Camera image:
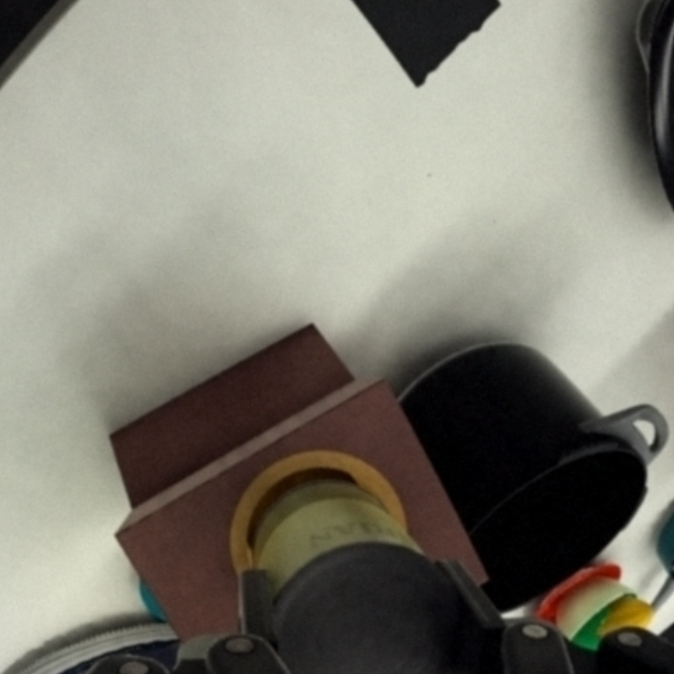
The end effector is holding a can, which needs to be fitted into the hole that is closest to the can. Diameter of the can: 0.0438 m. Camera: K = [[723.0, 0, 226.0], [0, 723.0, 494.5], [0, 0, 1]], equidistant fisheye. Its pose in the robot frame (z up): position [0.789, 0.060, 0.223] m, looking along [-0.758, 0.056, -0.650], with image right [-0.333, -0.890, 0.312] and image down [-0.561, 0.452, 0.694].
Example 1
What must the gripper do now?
Swing the can's tail end 5 degrees up in the image, pivoting on its leading end. Move the can 0.001 m left and 0.002 m up in the image. Then slide it straight in.

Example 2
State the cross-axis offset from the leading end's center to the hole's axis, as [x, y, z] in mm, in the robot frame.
[1.4, -0.2, -1.2]

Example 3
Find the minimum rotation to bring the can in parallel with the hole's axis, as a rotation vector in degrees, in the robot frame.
[2, 5, -2]

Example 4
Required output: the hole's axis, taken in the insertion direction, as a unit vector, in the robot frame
[-0.67, 0.00, -0.75]

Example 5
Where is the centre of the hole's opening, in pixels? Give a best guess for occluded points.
(320, 540)

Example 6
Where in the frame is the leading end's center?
(326, 552)

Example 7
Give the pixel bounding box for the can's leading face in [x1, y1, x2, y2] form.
[251, 479, 398, 620]

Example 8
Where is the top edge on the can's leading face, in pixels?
(329, 479)

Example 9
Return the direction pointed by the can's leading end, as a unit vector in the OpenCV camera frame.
[-0.01, -0.23, 0.97]

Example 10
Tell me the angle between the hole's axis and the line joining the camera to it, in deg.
14 degrees

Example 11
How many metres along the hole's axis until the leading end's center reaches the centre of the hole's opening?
Hard to tell when looking along the axis: probably 0.005 to 0.028 m. A look from the side would help.

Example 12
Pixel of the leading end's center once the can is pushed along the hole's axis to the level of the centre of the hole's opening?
(322, 545)
